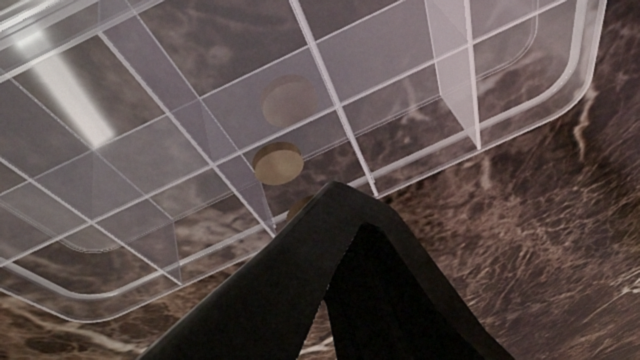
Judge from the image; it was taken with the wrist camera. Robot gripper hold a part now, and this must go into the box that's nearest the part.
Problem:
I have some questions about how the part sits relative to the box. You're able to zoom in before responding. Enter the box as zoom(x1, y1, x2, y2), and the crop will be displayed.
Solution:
zoom(140, 20, 410, 290)
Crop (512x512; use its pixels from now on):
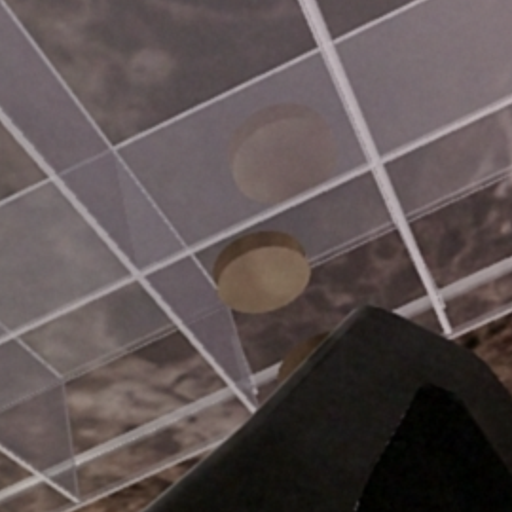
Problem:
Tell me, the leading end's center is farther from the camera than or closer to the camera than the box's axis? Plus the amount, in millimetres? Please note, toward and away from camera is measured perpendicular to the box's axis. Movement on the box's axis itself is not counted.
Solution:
6.0 mm farther
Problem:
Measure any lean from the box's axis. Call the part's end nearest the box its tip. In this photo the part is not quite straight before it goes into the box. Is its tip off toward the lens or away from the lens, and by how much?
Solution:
Away from the lens, 4°
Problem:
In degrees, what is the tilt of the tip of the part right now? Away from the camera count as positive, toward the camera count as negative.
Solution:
+4°
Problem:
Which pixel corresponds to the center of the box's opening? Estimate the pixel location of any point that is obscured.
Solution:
[312, 308]
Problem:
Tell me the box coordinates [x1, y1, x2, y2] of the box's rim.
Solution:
[144, 167, 446, 417]
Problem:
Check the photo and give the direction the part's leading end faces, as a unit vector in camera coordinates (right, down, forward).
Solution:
[-0.26, -0.69, 0.68]
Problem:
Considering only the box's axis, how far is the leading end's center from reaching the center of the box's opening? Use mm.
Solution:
2.5 mm
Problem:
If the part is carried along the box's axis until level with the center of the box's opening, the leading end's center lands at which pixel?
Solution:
[321, 341]
